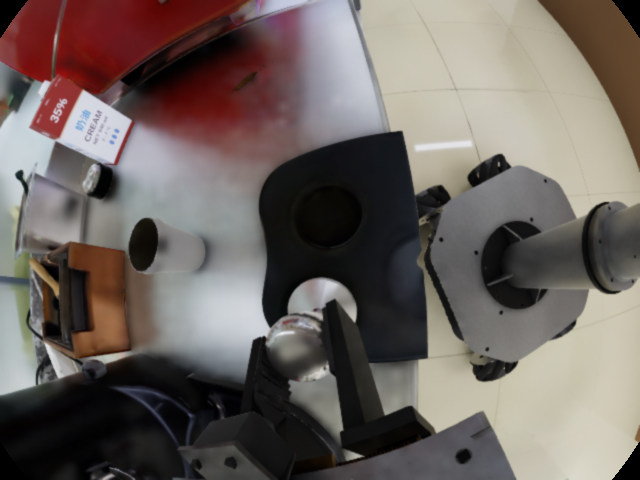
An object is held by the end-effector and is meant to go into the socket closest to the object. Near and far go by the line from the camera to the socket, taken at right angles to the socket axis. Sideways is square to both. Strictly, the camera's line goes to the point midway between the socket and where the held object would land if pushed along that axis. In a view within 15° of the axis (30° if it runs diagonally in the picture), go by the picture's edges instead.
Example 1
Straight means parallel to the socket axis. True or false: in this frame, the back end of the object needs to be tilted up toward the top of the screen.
True
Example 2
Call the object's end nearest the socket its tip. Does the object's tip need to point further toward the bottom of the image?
Yes
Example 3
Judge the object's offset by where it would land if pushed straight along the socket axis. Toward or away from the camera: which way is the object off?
Toward the camera
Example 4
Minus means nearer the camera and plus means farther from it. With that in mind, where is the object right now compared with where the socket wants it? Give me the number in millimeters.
-10.4 mm
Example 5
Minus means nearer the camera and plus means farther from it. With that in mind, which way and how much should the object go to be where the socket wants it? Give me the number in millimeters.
+10.4 mm
